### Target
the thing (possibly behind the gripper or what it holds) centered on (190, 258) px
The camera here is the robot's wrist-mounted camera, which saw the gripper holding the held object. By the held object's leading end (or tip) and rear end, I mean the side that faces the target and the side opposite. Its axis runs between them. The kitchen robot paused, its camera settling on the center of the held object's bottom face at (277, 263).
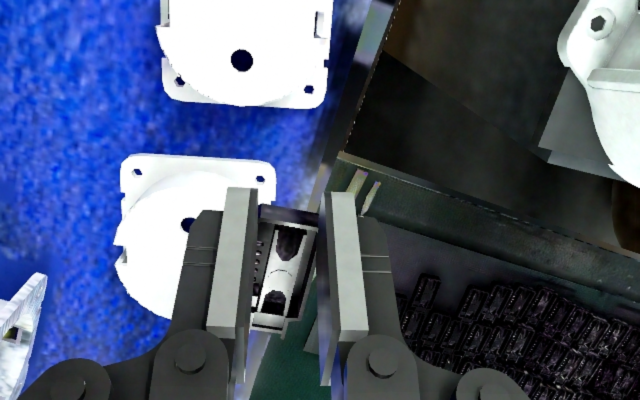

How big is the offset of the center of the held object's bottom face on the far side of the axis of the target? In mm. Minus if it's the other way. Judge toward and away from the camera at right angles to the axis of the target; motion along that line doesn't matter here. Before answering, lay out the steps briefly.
Leading end at (277, 263), target at (190, 258)
Gap along the axis ≈ 7.6 mm
Pushed straight on, it lands at (277, 250)
Its miss has a component of 23.0 px nearer to the camera
Scale that way ≈ 3.28 px/mm
Offset = 23.0 / 3.28 = 7.0 mm
=> -7.0
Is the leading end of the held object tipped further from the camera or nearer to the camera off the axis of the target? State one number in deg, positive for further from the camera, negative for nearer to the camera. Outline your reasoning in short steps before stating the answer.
Leading end at (277, 263)
10 mm back along its center line: (276, 286)
If it were straight, that would be at (276, 282)
The difference has a component of 3.8 px further from the camera
At about 3.61 px/mm, that's 3.8 / 3.61 = 1.1 mm
Its rear end leans asin(1.1 / 10) = 6° that way, so its leading end points nearer to the camera
=> -6
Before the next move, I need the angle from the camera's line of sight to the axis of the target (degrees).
28°
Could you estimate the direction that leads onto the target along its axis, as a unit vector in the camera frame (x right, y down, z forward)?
[-0.06, -0.36, 0.93]
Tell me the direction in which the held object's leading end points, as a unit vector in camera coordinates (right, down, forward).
[-0.04, -0.45, 0.89]
